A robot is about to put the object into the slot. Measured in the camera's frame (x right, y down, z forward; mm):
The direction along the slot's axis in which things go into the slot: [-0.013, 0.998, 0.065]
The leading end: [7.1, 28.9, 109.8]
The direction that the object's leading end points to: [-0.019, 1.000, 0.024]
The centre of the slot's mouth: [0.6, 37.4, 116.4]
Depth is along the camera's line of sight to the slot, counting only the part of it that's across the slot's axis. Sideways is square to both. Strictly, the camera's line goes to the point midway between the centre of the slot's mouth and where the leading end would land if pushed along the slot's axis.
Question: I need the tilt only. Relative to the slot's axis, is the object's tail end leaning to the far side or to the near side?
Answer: Far side
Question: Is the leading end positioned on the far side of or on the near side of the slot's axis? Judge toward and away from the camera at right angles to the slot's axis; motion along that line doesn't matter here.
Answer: Near side
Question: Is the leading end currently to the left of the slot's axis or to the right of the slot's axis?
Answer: Right
